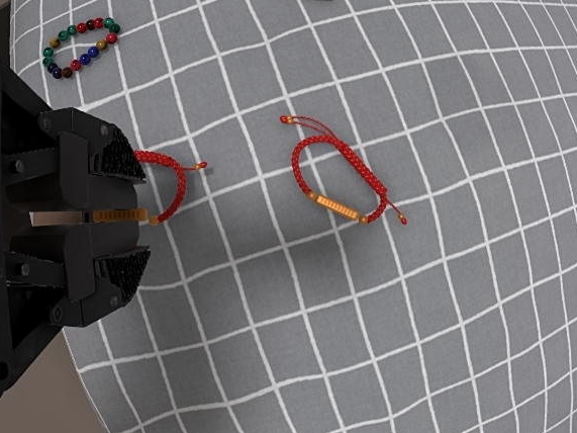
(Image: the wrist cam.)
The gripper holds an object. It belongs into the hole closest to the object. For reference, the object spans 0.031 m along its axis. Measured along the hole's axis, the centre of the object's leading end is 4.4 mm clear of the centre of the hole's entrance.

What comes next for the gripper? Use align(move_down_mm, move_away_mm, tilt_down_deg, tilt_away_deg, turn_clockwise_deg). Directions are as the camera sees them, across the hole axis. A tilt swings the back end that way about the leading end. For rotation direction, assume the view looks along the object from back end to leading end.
align(2.3, 0.2, 1, -19, 0)
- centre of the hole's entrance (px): [86, 220]
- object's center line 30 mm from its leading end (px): [146, 214]
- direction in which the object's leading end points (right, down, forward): [-0.95, 0.02, -0.30]
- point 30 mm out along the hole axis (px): [135, 219]
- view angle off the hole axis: 62°
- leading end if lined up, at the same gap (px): [93, 220]
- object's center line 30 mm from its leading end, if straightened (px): [143, 215]
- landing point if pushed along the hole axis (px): [86, 216]
